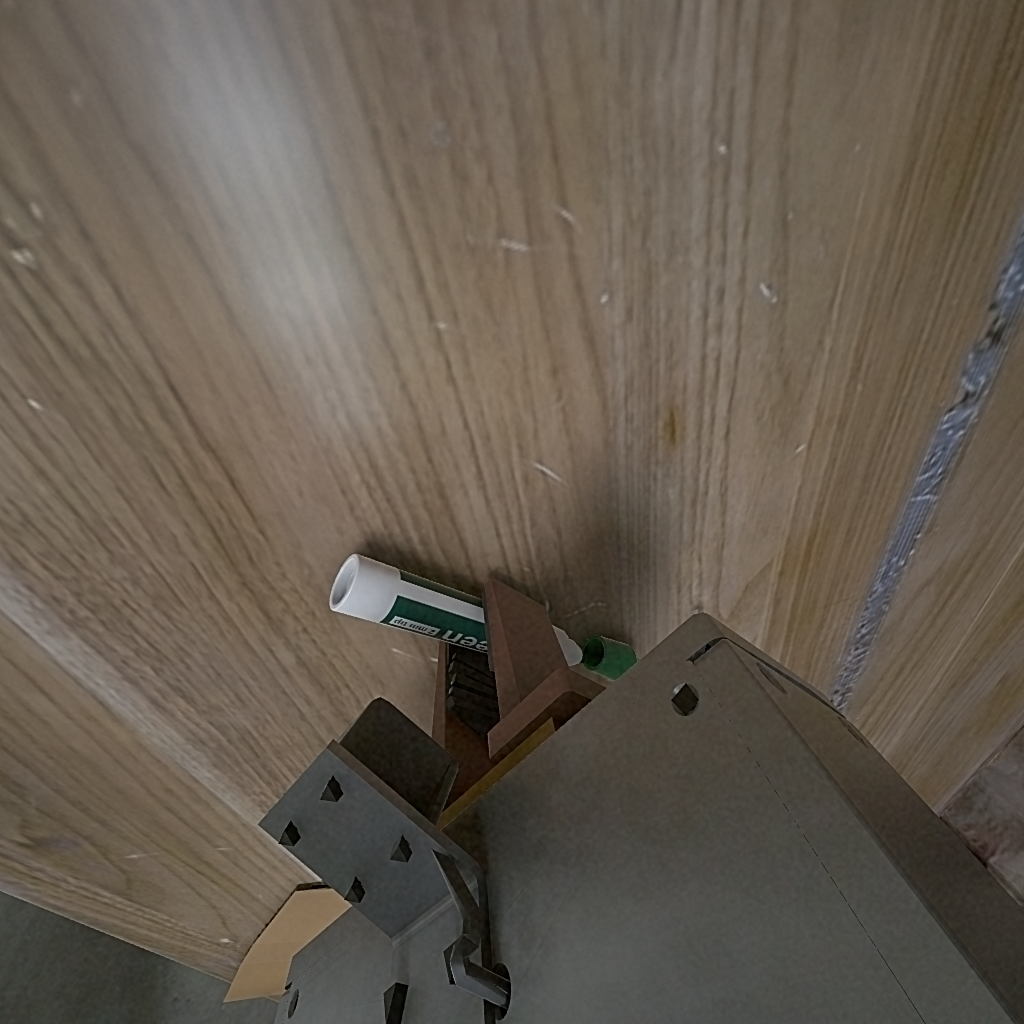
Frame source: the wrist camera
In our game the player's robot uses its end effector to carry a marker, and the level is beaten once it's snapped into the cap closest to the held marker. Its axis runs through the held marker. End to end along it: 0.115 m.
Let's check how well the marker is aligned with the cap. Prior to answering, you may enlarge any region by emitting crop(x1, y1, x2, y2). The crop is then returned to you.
crop(540, 610, 640, 710)
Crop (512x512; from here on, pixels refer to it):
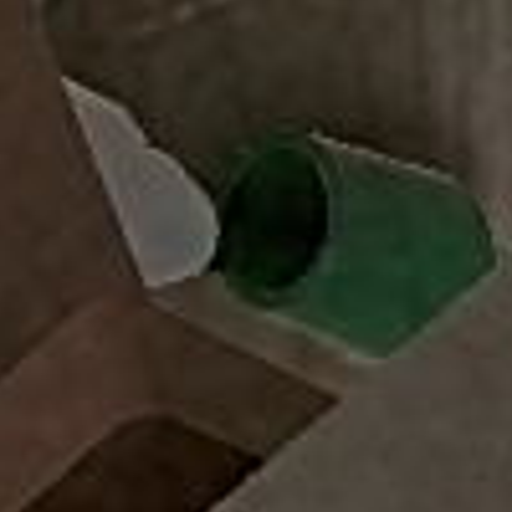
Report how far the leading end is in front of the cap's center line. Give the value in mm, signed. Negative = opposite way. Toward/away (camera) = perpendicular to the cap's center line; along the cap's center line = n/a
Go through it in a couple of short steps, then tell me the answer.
Leading end at (238, 251), cap at (273, 218)
Gap along the axis ≈ 1.3 mm
Pushed straight in, it lands at (249, 254)
Its miss has a component of 14.1 px away from the viewer
Scale that way ≈ 8.23 px/mm
Offset = 14.1 / 8.23 = 1.7 mm
So: -1.7
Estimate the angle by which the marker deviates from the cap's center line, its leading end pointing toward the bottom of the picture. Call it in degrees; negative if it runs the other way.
-1
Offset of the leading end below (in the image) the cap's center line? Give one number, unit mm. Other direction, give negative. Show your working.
Leading end at (238, 251), cap at (273, 218)
Gap along the axis ≈ 1.3 mm
Pushed straight in, it lands at (249, 254)
Its miss has a component of 42.9 px toward the bottom of the picture
Scale that way ≈ 11.72 px/mm
Offset = 42.9 / 11.72 = 3.7 mm
So: 3.7
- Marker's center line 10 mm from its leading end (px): (164, 227)
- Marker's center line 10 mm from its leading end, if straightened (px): (156, 222)
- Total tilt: 6°
